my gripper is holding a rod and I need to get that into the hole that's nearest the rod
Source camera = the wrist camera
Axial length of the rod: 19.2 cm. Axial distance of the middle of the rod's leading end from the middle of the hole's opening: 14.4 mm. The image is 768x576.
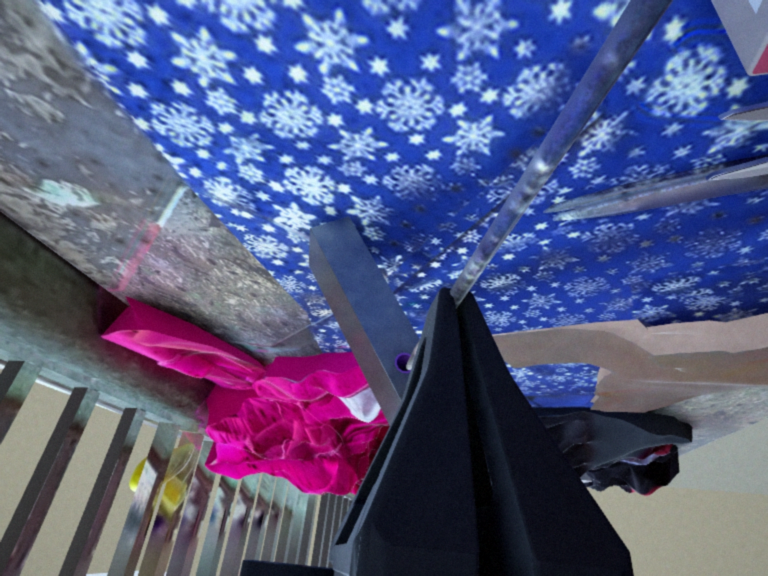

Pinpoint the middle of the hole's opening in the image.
(405, 362)

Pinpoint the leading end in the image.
(408, 367)

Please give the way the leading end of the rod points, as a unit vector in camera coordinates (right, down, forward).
[-0.16, 0.48, 0.86]

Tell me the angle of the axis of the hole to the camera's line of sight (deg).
23

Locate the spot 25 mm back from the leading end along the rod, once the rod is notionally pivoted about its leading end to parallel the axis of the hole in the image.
(422, 346)

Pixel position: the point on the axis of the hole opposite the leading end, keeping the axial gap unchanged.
(412, 351)

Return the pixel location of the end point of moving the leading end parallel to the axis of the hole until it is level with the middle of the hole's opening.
(401, 377)

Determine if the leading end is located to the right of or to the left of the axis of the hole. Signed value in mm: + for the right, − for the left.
-2

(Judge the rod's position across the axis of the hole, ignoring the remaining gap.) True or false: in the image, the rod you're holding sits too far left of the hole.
True

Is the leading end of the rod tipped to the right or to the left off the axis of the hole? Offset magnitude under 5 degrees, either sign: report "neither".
neither

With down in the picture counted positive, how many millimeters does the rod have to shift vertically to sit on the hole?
-7 mm

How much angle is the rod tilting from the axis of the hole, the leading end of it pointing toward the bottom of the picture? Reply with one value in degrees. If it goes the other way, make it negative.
0
